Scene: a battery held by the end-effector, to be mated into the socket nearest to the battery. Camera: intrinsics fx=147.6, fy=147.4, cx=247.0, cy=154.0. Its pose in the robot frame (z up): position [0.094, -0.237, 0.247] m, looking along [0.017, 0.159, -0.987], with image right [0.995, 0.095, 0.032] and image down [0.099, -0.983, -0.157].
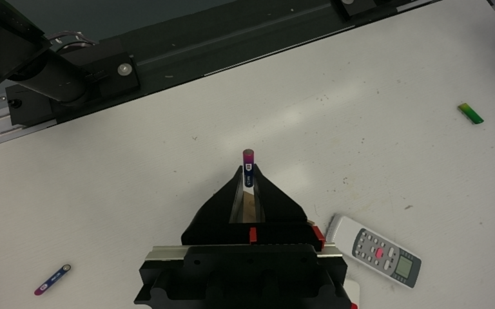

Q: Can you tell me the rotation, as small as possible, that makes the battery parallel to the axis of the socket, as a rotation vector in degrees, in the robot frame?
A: [-26, 1, -5]
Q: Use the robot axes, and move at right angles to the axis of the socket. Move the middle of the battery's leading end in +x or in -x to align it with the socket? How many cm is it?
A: +x, 0.78 cm
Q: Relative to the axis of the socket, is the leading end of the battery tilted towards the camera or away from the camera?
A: away
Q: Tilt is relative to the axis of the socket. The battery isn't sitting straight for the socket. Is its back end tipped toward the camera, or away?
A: Toward
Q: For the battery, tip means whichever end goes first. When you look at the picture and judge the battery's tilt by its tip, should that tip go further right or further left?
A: The tip should go further left.
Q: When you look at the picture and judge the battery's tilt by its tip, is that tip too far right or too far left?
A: The tip is too far right.
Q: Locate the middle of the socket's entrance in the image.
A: (255,203)
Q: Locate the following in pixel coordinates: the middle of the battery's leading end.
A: (249,185)
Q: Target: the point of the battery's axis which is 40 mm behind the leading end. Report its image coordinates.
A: (248,155)
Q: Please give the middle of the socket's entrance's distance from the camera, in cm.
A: 17.1 cm
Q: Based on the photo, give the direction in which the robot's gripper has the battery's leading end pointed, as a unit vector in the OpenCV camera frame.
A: [0.02, 0.79, 0.62]
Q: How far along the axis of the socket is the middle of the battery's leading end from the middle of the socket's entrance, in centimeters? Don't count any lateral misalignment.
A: 2.08 cm
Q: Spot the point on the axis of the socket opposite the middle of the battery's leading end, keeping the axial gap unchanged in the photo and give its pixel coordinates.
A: (256,185)
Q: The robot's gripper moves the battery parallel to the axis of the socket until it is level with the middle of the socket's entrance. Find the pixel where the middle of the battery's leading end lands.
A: (247,202)
